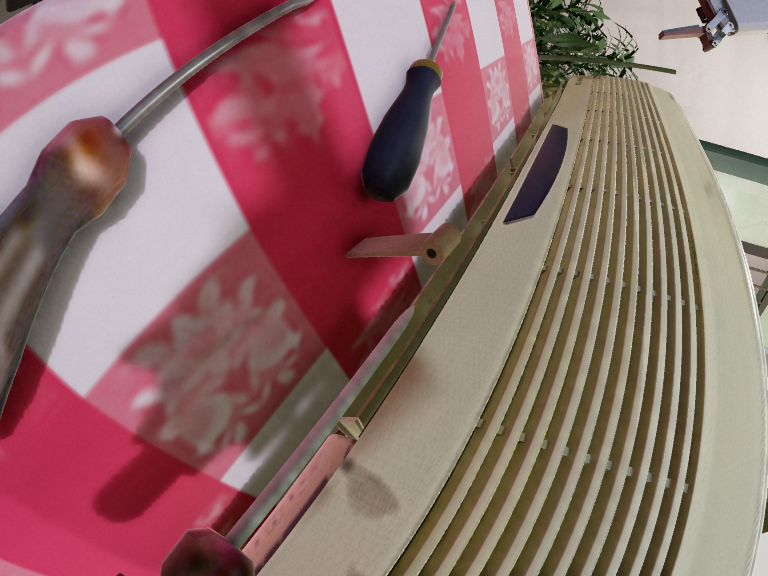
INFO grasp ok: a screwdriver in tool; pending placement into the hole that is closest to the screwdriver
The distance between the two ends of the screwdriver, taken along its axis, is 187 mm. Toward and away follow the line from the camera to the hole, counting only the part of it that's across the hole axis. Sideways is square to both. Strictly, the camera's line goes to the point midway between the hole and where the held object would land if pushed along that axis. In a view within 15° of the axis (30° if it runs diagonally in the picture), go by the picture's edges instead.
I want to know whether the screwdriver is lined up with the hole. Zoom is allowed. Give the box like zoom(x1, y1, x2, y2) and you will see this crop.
zoom(350, 220, 490, 360)
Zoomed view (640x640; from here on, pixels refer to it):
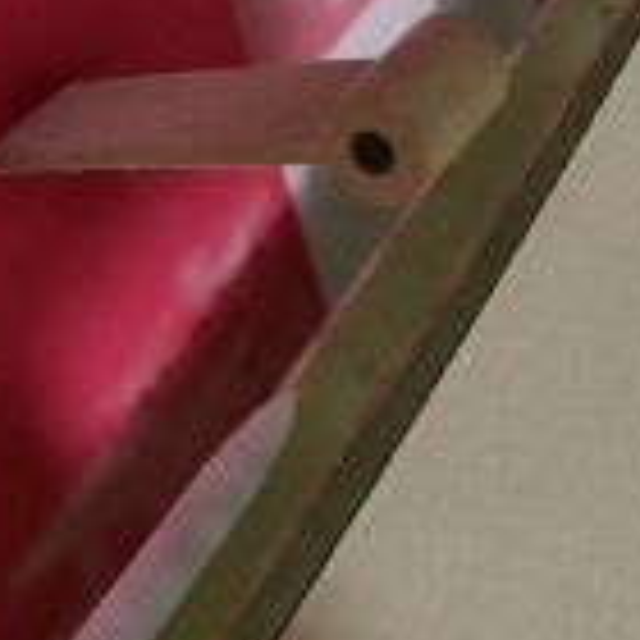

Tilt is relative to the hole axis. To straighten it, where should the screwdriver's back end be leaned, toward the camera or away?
It should be leaned away from the camera.

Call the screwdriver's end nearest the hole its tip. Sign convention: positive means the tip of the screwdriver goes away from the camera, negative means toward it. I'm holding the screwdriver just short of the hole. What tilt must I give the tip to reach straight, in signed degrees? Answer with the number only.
-6.5

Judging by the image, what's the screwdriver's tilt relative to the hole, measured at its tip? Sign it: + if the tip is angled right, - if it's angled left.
-3.1°

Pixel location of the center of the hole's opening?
x=372, y=153

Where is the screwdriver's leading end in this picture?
x=292, y=394

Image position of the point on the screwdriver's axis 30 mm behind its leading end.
x=121, y=628

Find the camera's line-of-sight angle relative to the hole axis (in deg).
42.8°

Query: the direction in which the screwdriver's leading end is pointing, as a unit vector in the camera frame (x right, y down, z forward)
[0.47, -0.53, 0.70]

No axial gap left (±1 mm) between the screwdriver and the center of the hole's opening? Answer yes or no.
no

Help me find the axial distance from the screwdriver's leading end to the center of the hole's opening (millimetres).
32.9 mm

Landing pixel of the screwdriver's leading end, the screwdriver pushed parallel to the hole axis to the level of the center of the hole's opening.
x=460, y=196
